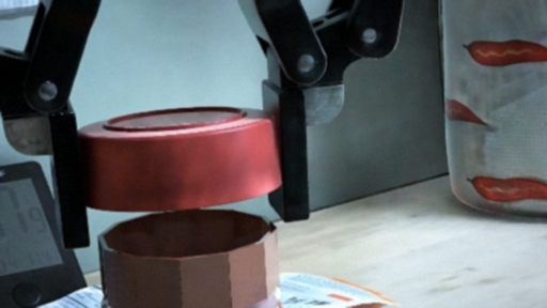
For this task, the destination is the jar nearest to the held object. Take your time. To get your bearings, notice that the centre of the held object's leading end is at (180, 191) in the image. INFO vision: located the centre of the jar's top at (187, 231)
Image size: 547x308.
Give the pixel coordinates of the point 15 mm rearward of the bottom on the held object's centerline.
(175, 137)
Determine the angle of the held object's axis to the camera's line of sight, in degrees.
80 degrees
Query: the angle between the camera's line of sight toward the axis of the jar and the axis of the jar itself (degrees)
74 degrees
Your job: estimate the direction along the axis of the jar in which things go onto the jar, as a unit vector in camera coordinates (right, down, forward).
[0.06, 0.97, 0.23]
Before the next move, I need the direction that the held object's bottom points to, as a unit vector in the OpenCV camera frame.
[0.08, 0.99, 0.15]
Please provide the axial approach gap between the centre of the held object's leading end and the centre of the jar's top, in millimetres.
11.7 mm
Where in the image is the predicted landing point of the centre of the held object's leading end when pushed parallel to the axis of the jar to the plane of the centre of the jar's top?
(183, 231)
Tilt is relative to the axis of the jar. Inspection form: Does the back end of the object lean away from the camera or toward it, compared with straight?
The back end leans 5° away from the camera.
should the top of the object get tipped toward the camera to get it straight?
yes
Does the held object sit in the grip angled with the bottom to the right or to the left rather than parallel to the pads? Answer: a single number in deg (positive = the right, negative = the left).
0
